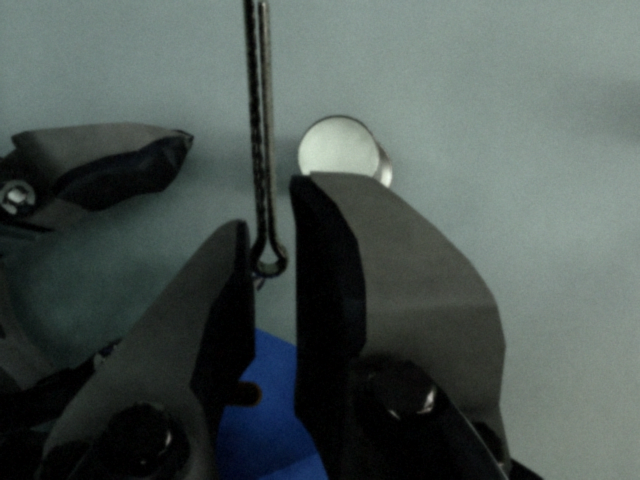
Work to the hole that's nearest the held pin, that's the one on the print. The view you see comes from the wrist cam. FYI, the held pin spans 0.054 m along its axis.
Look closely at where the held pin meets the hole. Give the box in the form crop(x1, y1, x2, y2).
crop(60, 80, 420, 440)
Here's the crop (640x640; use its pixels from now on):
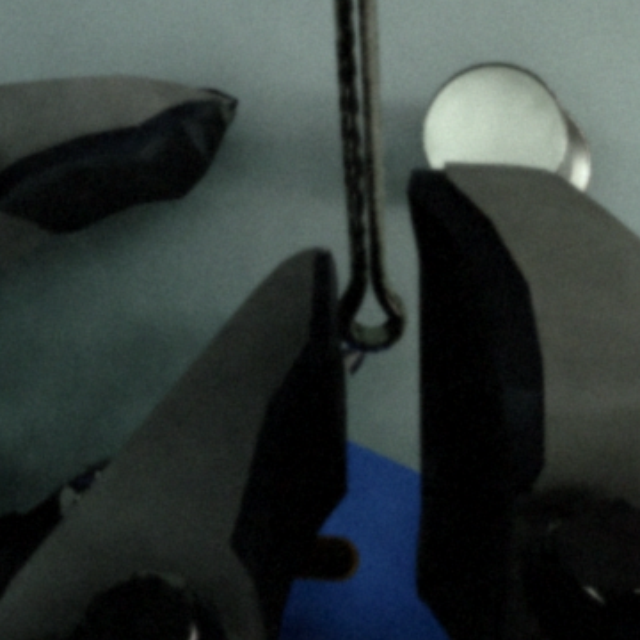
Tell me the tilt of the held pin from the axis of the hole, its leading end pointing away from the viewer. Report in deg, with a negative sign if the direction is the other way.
-1
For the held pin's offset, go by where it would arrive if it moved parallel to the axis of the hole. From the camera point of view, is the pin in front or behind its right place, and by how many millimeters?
In front, 1 mm
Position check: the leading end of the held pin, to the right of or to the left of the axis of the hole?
right
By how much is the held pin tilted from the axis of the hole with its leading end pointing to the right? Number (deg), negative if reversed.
10
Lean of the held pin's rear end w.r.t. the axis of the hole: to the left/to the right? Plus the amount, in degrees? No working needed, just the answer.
10° left
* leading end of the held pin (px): (372, 349)
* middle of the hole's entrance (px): (309, 556)
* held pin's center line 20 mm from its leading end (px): (364, 184)
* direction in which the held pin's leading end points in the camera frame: [0.00, 0.85, 0.53]
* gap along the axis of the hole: 34 mm
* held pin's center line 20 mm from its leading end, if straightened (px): (398, 188)
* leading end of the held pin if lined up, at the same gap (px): (340, 337)
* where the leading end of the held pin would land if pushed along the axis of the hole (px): (338, 568)
